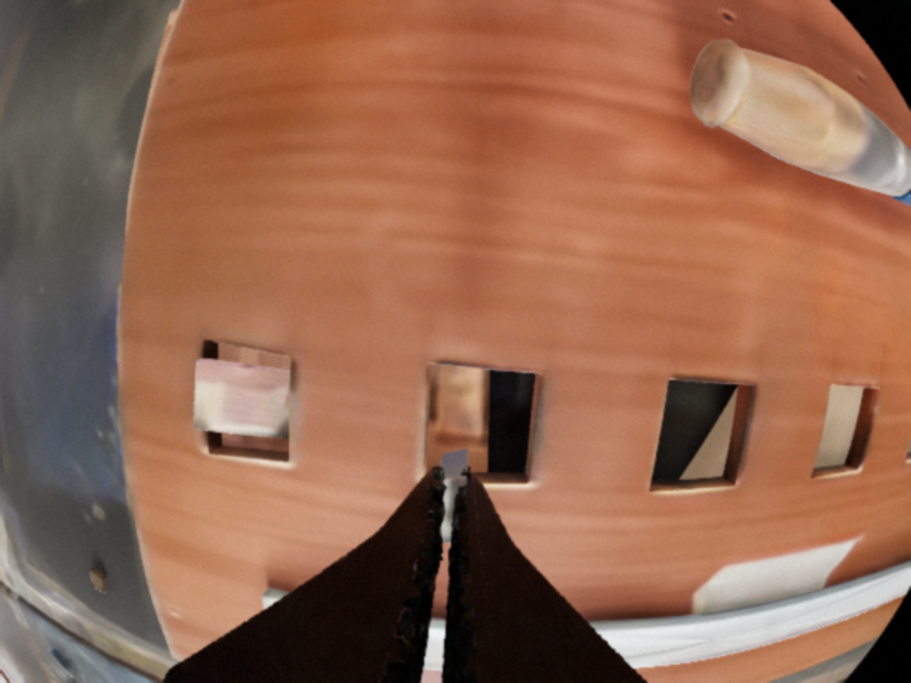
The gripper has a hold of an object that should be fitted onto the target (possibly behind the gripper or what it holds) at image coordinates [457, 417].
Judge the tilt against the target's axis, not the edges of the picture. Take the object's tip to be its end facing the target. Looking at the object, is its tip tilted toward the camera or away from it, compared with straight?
toward
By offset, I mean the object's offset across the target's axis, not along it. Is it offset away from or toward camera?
Away
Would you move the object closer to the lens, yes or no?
Yes
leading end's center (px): (452, 479)
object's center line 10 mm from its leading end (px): (449, 505)
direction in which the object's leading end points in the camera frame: [0.05, -0.28, 0.96]
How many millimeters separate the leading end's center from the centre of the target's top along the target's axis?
Can't tell exactly when looking along the axis: roughly 26 to 41 mm. A side view would settle it.
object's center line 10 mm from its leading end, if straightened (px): (450, 497)
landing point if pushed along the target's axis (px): (455, 441)
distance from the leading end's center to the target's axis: 7.7 mm
